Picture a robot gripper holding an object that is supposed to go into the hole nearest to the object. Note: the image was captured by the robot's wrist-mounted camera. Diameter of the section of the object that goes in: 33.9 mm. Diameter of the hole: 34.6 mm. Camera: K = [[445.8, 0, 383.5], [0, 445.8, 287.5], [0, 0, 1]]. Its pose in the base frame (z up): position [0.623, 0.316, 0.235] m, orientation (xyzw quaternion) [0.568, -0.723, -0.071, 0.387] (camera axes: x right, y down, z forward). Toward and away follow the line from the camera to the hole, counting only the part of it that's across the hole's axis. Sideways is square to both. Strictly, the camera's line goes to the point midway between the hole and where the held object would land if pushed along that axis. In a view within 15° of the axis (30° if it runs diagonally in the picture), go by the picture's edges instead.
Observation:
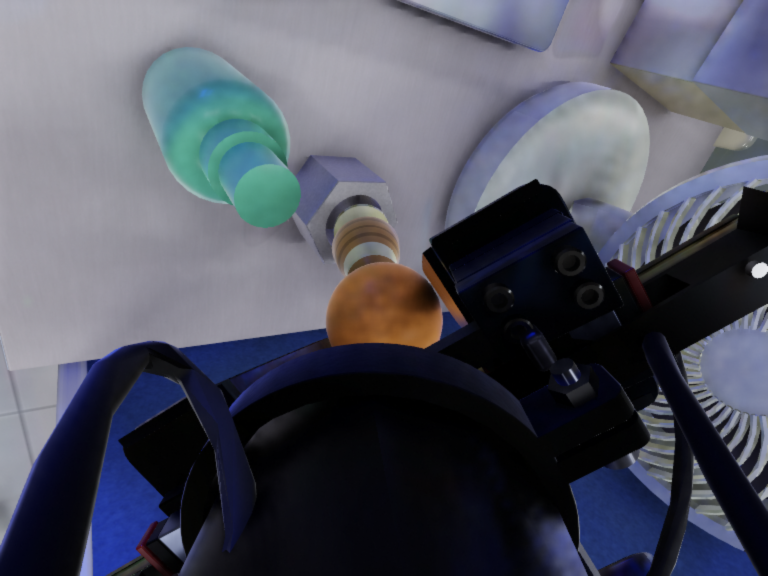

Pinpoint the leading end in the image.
(361, 230)

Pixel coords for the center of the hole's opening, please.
(354, 224)

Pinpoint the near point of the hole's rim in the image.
(336, 205)

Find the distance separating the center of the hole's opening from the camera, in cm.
24.9 cm

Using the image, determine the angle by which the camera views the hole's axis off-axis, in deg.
38 degrees

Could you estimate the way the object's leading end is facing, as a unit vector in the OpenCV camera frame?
[-0.15, -0.53, 0.83]

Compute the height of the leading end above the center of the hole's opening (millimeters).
7 mm

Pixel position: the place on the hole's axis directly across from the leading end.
(360, 230)

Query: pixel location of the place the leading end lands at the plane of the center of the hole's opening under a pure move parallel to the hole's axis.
(355, 224)

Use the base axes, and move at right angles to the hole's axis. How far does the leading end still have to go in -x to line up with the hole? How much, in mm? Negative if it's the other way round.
0

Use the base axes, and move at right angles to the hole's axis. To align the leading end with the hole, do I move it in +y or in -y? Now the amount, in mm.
0 mm

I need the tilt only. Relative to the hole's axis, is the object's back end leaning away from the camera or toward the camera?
toward

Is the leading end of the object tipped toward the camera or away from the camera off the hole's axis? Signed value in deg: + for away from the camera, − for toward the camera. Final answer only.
16

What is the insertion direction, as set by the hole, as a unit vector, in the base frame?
[0.00, 0.00, -1.00]

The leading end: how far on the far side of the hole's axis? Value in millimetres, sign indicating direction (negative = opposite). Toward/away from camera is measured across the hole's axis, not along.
0

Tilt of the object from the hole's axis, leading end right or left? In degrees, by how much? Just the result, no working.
right, 13 degrees
